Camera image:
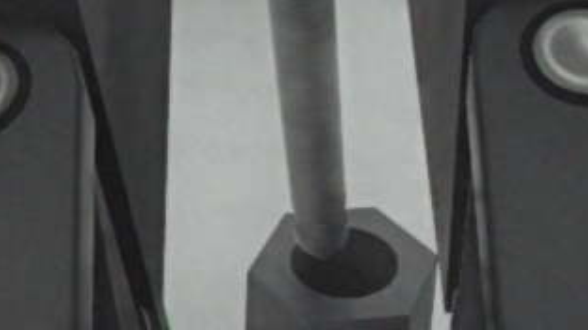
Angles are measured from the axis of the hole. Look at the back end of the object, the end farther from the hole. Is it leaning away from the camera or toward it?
Toward it
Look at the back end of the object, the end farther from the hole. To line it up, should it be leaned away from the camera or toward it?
Away
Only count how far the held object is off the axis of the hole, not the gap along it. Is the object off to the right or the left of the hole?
It's off to the left.
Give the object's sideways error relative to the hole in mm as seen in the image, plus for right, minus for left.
-2.1 mm
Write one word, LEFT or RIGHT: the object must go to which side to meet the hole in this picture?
RIGHT
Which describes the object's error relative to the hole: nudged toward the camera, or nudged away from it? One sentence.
It's nudged toward the camera.
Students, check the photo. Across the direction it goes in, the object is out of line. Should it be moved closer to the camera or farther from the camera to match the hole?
Farther
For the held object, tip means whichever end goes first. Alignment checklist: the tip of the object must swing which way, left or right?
left
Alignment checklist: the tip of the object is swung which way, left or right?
right
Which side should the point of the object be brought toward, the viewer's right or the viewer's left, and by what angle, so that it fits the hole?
The viewer's left, 3.8°
